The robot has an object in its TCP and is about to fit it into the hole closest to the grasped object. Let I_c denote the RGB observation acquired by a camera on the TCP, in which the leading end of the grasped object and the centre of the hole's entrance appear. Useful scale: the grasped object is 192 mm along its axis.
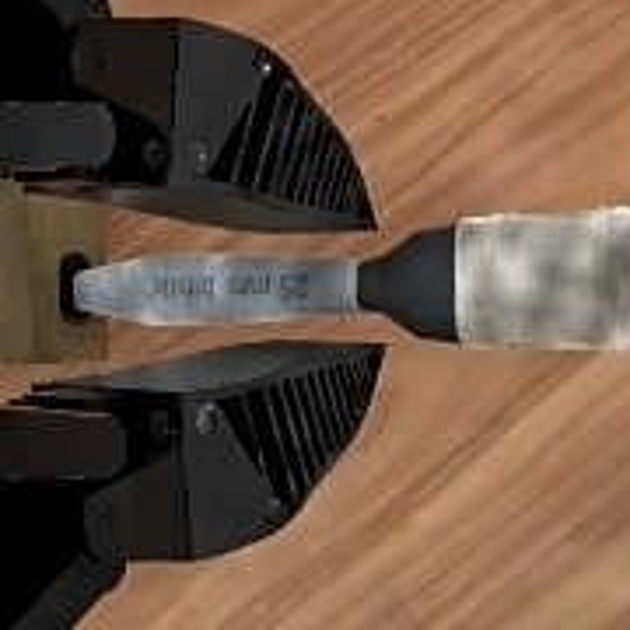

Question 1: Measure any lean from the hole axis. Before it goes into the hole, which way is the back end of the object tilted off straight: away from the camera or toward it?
The back end is tilted 6° toward the camera.
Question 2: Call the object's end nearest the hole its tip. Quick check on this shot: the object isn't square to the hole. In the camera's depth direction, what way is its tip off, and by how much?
Away from the camera, 6°
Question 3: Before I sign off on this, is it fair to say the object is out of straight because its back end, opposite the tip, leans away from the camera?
No
